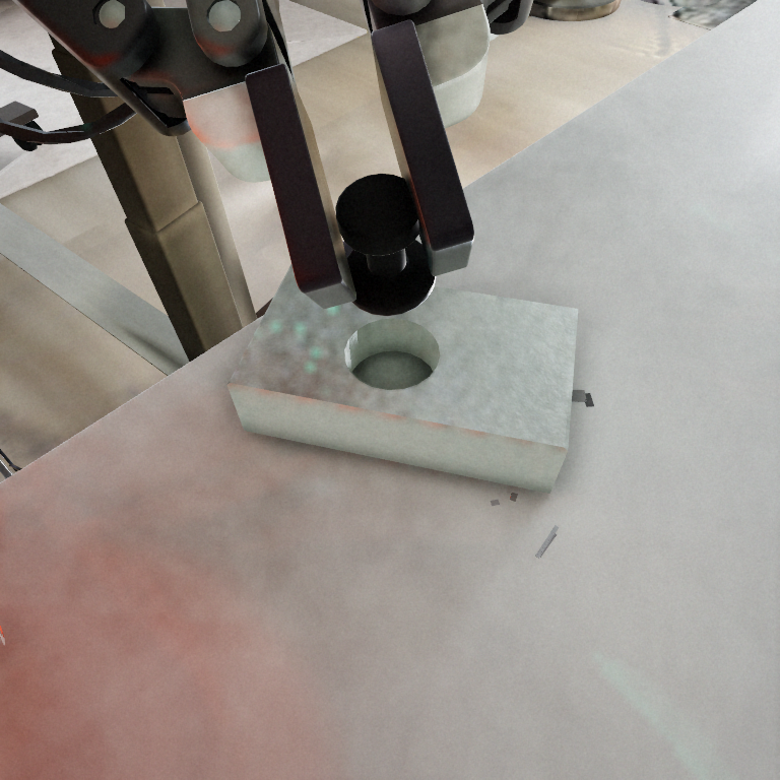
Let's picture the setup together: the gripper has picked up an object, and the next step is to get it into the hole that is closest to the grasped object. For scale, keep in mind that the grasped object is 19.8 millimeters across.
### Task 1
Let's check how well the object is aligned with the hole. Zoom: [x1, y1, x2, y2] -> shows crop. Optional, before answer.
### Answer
[190, 140, 590, 540]
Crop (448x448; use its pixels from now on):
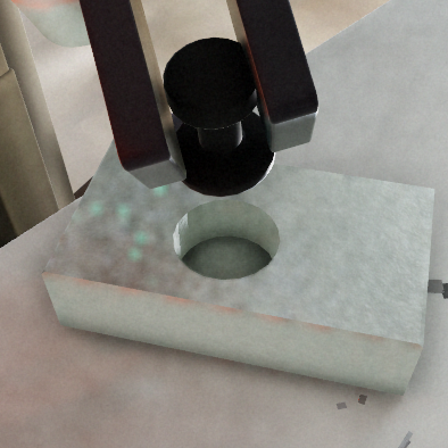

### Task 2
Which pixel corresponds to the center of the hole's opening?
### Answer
(226, 237)

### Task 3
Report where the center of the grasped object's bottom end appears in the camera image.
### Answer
(223, 155)

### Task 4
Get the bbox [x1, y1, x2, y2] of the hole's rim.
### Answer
[173, 199, 280, 279]

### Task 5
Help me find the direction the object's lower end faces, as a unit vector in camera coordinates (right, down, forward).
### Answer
[0.09, 0.45, 0.89]

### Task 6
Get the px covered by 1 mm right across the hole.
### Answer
4.5

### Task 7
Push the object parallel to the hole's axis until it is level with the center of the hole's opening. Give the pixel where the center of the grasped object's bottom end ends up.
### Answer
(225, 239)

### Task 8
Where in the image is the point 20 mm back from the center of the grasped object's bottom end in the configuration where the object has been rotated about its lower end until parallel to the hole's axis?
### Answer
(221, 63)

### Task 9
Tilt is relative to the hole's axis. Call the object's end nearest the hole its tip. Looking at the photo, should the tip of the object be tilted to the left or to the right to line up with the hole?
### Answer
To the left.

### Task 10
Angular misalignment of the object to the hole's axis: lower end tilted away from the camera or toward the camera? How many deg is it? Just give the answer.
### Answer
Away, 11°

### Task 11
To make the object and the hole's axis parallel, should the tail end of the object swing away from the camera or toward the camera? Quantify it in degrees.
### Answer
Away, 11°

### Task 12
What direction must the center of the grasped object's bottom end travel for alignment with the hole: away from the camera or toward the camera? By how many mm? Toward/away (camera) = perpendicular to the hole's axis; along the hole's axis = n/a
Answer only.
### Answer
Away, 0.5 mm
